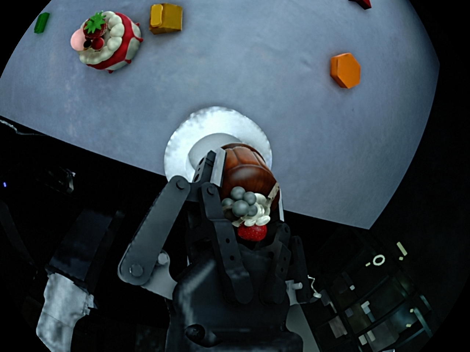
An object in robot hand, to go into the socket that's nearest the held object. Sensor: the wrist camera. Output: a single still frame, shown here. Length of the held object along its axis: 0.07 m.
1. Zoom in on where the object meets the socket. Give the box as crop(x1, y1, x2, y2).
crop(150, 90, 320, 260)
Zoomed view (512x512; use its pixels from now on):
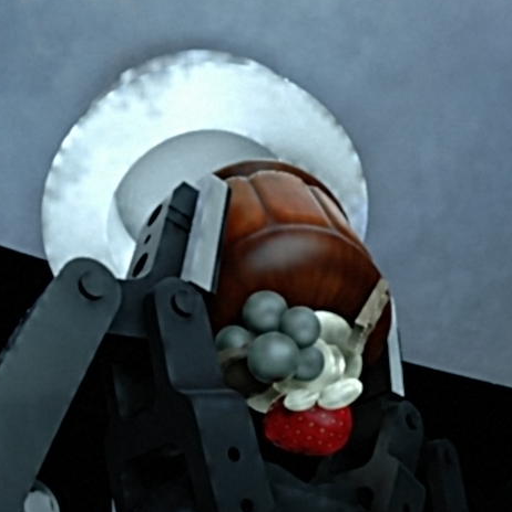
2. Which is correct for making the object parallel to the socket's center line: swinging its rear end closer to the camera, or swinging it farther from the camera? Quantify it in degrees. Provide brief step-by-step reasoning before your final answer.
If it were straight, the object would be seen about 29° from end-on
It's seen about 28° from end-on
Its rear end leans 29 - 28 = 1° closer to the camera, so its leading end points farther from the camera
Answer: farther, 1°
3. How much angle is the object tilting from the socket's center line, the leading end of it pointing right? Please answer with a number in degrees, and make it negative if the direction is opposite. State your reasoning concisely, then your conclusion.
Leading end at (256, 257)
50 mm back along its center line: (303, 344)
If it were straight, that would be at (291, 353)
The difference has a component of 13.4 px right
At about 4.27 px/mm, that's 13.4 / 4.27 = 3.1 mm
Its rear end leans asin(3.1 / 50) = 4° that way, so its leading end points left
Answer: -4
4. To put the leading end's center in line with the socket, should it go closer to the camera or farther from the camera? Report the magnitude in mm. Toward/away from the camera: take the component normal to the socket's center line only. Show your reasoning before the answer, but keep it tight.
Leading end at (256, 257), socket at (208, 231)
Gap along the axis ≈ 7.9 mm
Pushed straight in, it lands at (252, 246)
Its miss has a component of 26.8 px farther from the camera
Scale that way ≈ 2.77 px/mm
Offset = 26.8 / 2.77 = 9.7 mm
Answer: closer, 9.7 mm
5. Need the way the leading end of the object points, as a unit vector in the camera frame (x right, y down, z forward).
[-0.22, -0.41, 0.89]
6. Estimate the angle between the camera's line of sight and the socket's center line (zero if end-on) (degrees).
24°
